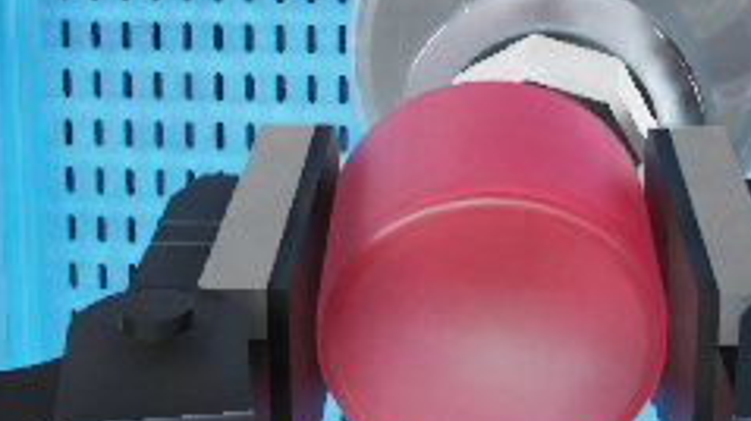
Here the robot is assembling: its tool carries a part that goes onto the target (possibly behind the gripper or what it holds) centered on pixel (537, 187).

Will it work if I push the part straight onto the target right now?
No. Tilt the part's tail end 9 deg left and 12 deg closer to the camera, pivoting on its leading end. Shift the part 4 mm right and 3 mm closer to the camera. Then push it straight on.
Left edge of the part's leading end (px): [333, 192]
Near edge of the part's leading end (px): [530, 84]
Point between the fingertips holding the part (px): [491, 250]
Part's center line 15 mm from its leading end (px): [491, 309]
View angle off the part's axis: 29 deg
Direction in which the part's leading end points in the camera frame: [-0.01, -0.37, 0.93]
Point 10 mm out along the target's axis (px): [531, 215]
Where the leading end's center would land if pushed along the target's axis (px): [492, 210]
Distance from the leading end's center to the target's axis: 5 mm
